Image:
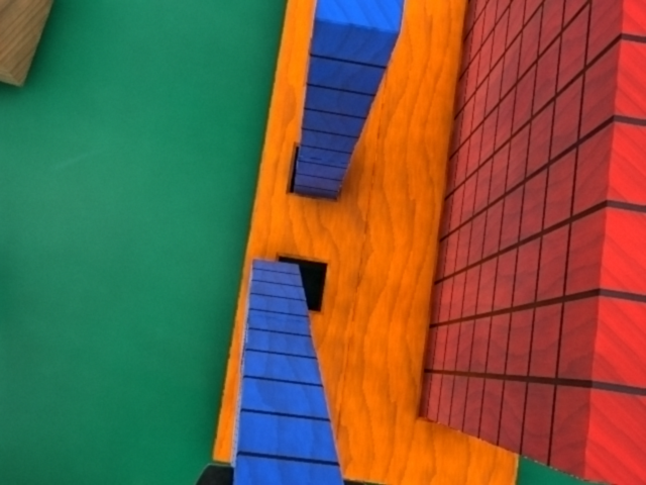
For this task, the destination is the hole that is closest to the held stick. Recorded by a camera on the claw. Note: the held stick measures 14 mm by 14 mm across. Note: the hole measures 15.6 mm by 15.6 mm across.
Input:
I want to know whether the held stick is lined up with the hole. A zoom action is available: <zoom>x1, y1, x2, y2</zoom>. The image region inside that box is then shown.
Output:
<zoom>170, 140, 380, 350</zoom>
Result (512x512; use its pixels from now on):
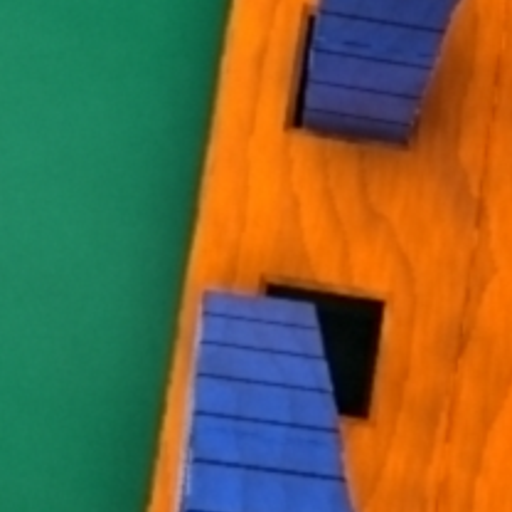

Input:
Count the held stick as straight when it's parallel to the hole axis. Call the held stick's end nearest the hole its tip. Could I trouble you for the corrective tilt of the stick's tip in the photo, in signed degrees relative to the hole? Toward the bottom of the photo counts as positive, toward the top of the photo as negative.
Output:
+19.6°

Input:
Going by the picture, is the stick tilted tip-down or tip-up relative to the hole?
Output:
tip-up

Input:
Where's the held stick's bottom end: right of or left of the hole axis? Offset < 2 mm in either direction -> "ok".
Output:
Left

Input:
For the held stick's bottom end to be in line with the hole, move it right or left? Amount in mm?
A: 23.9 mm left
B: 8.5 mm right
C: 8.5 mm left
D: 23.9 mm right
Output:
B

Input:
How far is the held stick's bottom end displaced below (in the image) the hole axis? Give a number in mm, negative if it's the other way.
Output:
0.5

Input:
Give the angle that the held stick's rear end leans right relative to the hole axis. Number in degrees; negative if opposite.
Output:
0.9
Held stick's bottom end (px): (251, 350)
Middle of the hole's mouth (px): (317, 350)
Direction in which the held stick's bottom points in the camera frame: [-0.08, -0.18, 0.98]

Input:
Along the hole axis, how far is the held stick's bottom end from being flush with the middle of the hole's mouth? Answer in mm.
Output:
Can't tell exactly from nearly end-on: roughly 0 to 19 mm. A look from the side would help.
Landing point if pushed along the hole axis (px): (251, 353)
